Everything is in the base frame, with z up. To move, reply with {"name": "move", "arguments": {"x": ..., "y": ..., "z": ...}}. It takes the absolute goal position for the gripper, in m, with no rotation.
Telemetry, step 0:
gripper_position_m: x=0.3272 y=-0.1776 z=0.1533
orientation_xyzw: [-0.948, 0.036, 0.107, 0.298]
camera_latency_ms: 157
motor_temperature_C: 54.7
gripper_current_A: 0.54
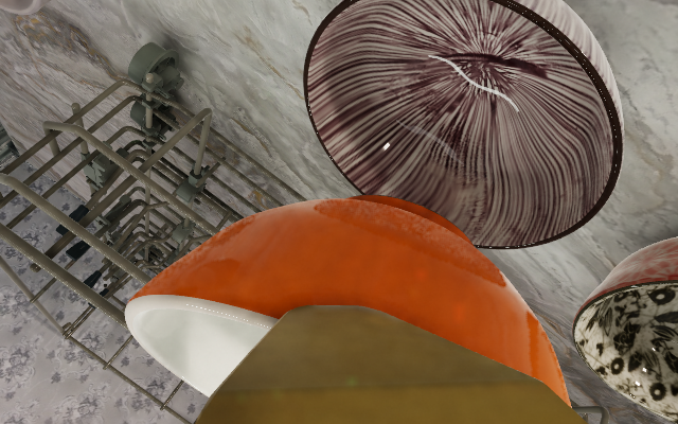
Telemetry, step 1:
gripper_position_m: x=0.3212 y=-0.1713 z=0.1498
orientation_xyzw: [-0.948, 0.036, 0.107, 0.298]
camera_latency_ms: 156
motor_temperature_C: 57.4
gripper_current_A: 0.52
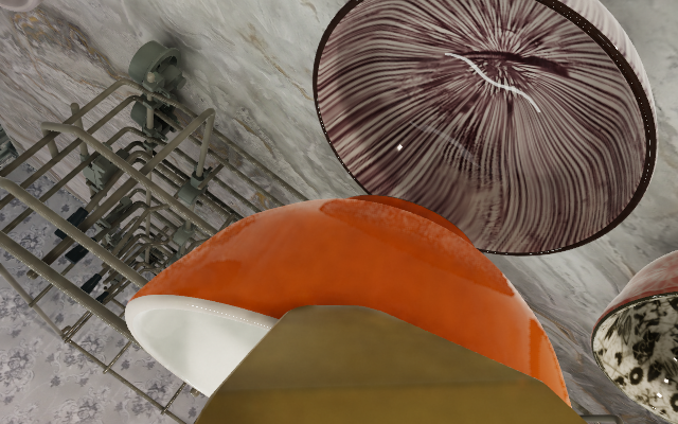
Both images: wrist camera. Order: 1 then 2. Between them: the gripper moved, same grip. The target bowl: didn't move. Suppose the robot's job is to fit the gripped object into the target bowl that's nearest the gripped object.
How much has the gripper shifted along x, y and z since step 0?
x=-0.0060 y=0.0063 z=-0.0035
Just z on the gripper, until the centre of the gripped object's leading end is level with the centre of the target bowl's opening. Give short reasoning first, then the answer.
Now at x=0.3212 y=-0.1713 z=0.1498
Move by x=0.0000 y=0.0000 z=-0.0377
x: 0.3212 + 0.0000 = 0.3212
y: -0.1713 + 0.0000 = -0.1713
z: 0.1498 - 0.0377 = 0.1121
Answer: {"name": "move", "arguments": {"x": 0.3212, "y": -0.1713, "z": 0.1121}}
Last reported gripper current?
0.52 A
